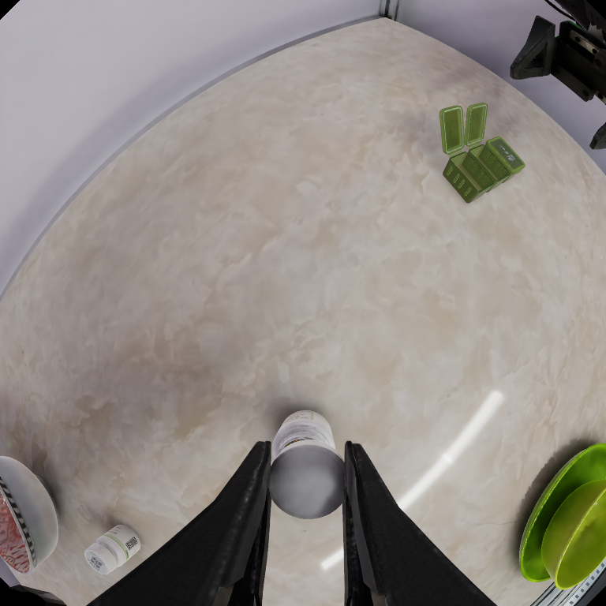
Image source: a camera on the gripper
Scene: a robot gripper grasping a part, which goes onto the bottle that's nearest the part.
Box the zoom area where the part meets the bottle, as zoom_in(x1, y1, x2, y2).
zoom_in(220, 380, 370, 530)
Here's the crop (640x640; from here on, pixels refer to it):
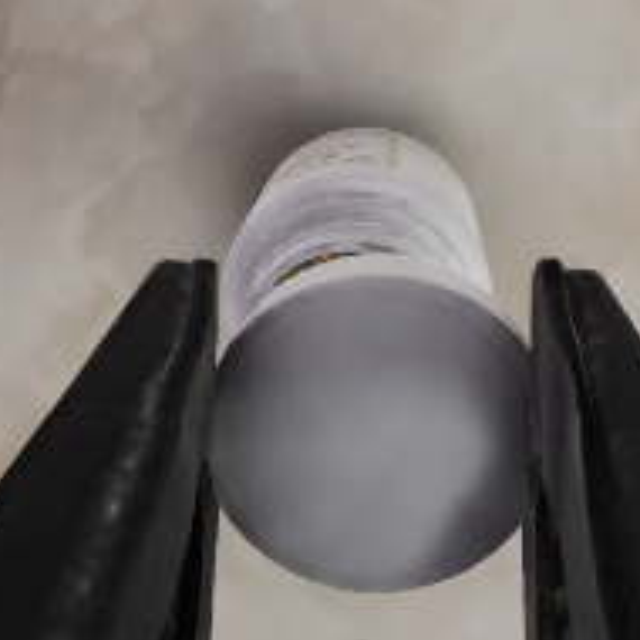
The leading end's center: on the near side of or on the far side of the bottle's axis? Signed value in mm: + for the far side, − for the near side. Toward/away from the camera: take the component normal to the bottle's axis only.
-3.5
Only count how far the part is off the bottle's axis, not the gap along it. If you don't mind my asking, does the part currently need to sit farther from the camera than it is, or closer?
farther
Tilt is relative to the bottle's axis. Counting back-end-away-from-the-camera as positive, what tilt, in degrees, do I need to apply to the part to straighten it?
7 degrees
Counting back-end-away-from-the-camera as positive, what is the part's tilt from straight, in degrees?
-7 degrees
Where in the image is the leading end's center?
(378, 403)
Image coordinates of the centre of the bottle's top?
(349, 342)
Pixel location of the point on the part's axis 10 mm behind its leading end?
(377, 432)
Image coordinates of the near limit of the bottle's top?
(359, 240)
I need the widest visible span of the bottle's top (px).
217 px
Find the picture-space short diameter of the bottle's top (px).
194 px
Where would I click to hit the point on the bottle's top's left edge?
(239, 330)
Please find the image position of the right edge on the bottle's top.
(460, 351)
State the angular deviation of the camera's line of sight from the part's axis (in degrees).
14°
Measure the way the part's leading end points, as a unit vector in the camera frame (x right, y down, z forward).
[0.03, 0.34, 0.94]
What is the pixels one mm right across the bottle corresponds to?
9.0
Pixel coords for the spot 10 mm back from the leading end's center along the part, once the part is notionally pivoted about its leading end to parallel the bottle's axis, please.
(376, 446)
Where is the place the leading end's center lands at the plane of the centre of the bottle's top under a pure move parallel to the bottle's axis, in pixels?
(383, 316)
